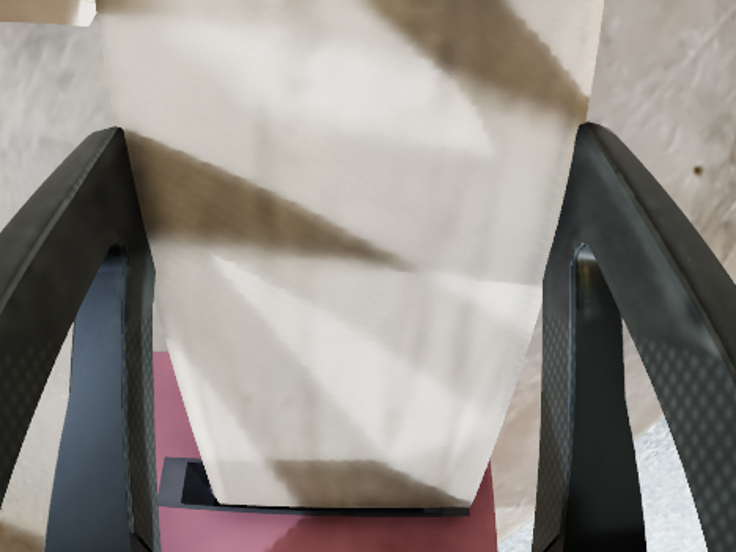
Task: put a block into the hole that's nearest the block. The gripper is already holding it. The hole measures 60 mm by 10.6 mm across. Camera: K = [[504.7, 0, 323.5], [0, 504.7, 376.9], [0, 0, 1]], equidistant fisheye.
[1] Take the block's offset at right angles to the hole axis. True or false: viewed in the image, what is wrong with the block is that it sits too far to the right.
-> True

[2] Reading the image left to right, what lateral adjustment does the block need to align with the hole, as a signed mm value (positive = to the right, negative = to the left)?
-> -8 mm

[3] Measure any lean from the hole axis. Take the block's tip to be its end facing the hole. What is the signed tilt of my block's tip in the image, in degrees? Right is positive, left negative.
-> -2.7°

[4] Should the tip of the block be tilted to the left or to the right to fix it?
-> The tip should be tilted to the right.

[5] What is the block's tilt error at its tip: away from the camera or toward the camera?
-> The tip is off by 16.0° toward the camera.

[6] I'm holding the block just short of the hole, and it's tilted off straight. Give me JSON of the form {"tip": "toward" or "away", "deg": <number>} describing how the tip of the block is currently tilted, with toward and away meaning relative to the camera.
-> {"tip": "toward", "deg": 16.0}

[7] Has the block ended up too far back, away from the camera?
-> No

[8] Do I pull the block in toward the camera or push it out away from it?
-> Push it out away from the camera, 3 mm.
